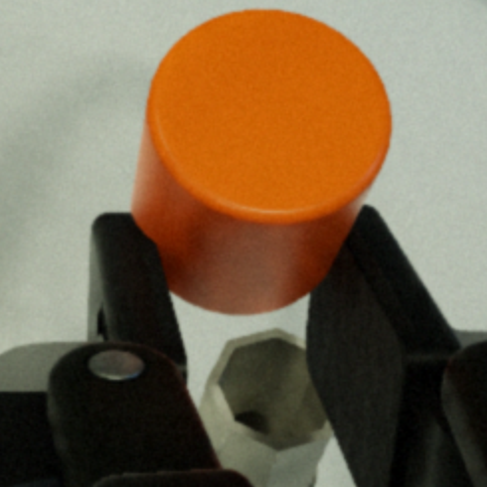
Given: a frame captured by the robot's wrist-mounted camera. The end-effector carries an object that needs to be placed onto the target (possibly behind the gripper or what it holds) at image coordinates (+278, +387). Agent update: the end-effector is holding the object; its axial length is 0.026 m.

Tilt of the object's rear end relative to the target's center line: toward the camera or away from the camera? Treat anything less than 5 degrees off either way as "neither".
toward
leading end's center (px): [234, 220]
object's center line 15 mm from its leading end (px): [253, 161]
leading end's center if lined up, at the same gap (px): [332, 228]
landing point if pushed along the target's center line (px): [195, 380]
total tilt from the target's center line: 13 degrees
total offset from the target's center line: 1.13 cm
